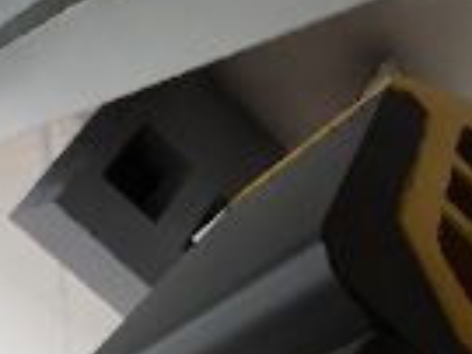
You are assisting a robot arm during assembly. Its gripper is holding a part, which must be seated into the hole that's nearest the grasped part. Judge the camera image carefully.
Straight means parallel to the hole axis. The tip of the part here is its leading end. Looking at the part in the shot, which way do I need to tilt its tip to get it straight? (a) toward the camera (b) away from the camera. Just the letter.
a
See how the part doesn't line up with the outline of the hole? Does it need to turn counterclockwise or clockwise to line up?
counterclockwise
